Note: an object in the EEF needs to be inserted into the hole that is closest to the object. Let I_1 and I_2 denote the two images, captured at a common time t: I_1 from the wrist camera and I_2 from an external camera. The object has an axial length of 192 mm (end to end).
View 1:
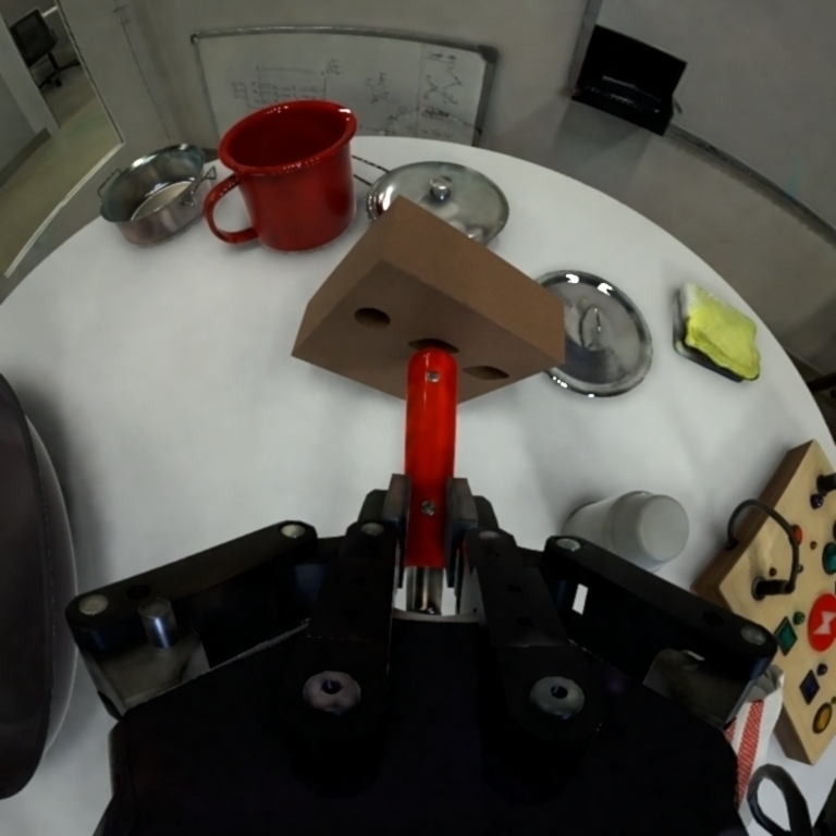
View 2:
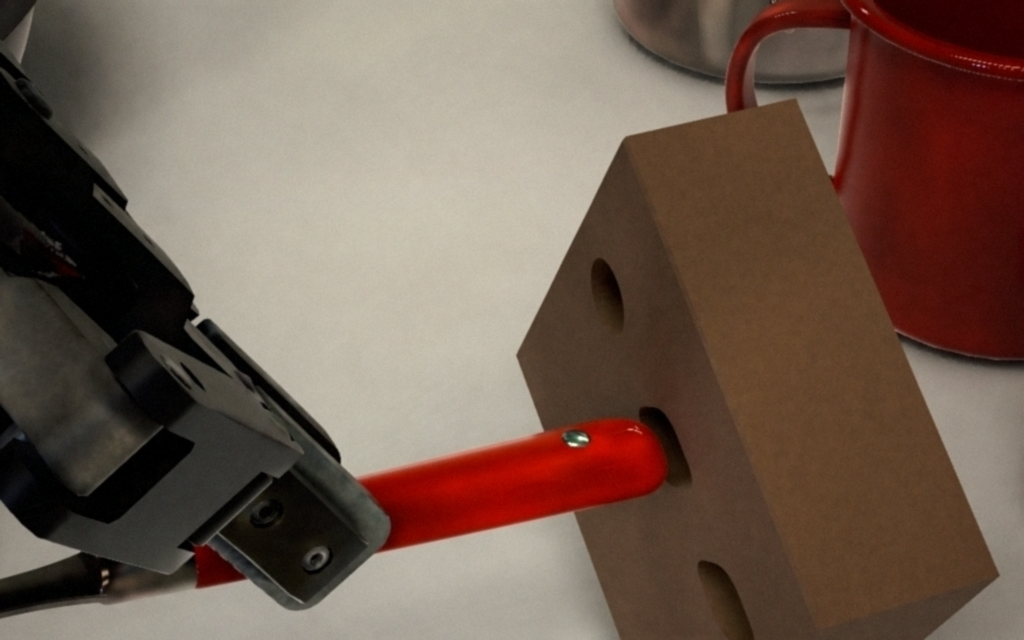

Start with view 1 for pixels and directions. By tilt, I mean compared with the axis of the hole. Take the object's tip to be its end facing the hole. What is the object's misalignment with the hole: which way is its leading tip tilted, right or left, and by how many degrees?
Left, 5 degrees
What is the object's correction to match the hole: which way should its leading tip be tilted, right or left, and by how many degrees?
Right, 5 degrees
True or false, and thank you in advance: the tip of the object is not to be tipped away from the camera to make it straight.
True
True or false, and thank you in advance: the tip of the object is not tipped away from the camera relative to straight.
False
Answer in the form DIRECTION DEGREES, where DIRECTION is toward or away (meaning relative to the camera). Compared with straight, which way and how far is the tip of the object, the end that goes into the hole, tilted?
away 6
